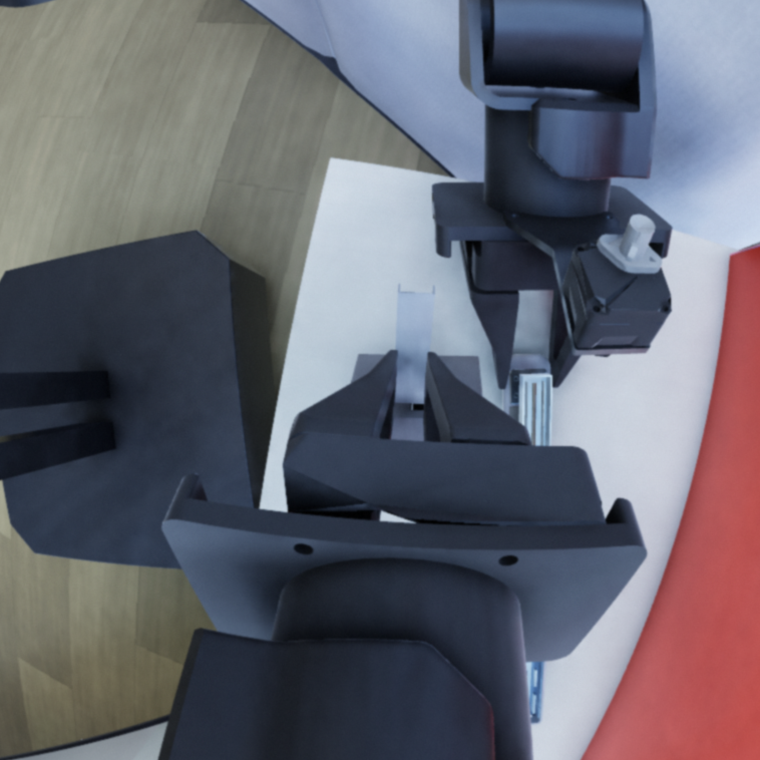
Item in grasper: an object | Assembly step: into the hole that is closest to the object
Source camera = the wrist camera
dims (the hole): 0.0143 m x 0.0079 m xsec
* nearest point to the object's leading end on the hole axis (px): (429, 398)
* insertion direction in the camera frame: [0.03, 0.87, 0.49]
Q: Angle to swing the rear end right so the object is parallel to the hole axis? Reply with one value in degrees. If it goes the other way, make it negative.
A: -4
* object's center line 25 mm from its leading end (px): (412, 348)
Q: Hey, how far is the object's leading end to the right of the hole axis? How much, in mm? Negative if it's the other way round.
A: -8
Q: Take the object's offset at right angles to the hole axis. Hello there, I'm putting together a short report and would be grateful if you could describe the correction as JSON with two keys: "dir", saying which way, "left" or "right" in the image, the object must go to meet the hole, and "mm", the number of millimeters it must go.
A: {"dir": "right", "mm": 8}
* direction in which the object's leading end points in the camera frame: [-0.03, 0.83, 0.56]
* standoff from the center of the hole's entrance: 3 mm
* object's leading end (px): (409, 398)
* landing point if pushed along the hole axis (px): (409, 403)
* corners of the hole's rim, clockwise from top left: (412, 397), (447, 398), (447, 410), (411, 409)
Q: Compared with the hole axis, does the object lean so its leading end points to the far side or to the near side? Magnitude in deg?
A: far side, 5 degrees
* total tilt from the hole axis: 6 degrees
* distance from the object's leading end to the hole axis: 8 mm
